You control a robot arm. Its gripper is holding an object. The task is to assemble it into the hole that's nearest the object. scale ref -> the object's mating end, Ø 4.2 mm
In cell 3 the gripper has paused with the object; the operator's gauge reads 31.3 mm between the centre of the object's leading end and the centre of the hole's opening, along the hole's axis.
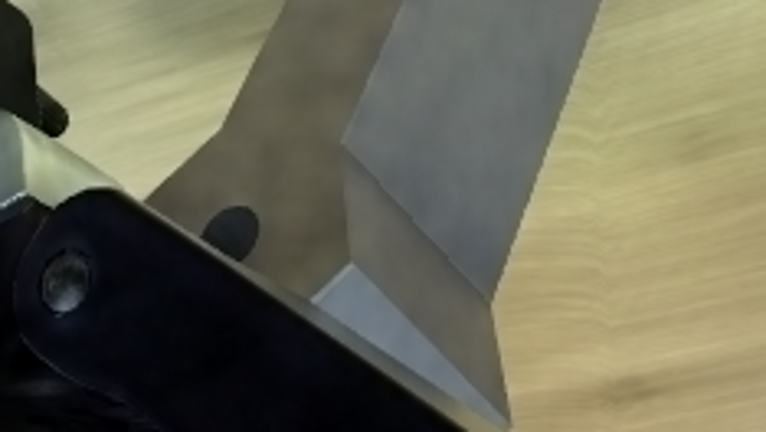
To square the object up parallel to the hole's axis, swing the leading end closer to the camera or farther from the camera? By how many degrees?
Unclear from this view: somewhere between 23.0 deg closer and 8.0 deg farther. I'd look again from closer, or from another side.
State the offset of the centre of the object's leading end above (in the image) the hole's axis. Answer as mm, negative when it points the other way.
-4.6
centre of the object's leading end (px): (59, 127)
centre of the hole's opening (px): (228, 237)
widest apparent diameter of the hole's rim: 72 px
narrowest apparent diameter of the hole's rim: 51 px
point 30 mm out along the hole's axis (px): (89, 101)
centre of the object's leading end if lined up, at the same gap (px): (82, 95)
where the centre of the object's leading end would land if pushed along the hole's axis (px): (207, 267)
